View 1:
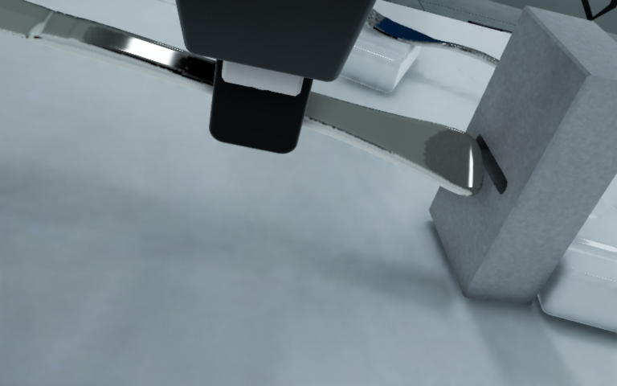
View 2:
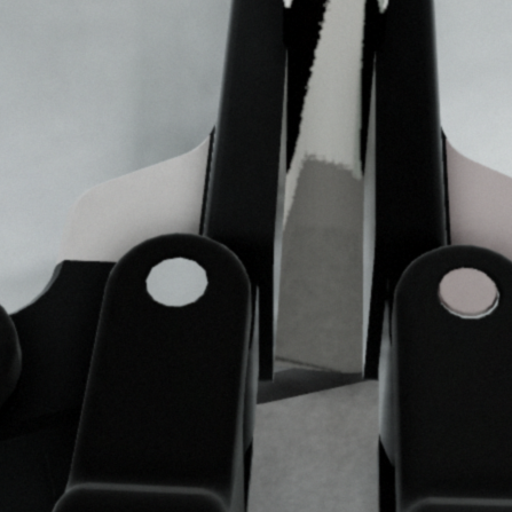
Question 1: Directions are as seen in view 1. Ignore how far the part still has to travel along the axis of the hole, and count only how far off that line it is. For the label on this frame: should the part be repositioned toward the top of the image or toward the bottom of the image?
Top

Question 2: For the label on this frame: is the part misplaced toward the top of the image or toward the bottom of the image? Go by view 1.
Bottom

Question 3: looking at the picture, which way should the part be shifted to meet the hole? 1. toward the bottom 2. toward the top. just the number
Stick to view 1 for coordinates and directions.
2

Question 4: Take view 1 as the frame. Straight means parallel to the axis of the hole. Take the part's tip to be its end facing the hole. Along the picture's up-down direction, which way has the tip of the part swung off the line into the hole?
Downward

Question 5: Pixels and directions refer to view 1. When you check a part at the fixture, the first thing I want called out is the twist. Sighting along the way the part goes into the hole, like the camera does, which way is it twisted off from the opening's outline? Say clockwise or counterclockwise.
clockwise

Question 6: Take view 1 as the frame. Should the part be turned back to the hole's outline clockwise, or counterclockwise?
counterclockwise

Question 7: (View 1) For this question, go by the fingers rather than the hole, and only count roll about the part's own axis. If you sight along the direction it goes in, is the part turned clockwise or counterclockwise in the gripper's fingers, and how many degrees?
Clockwise, 4.9 degrees

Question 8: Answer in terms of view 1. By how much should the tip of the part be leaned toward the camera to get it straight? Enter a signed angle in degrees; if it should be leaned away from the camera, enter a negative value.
-4.4°

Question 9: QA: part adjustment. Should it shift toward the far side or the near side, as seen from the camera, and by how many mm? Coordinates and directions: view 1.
Far side, 1.3 mm

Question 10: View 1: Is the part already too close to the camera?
Yes
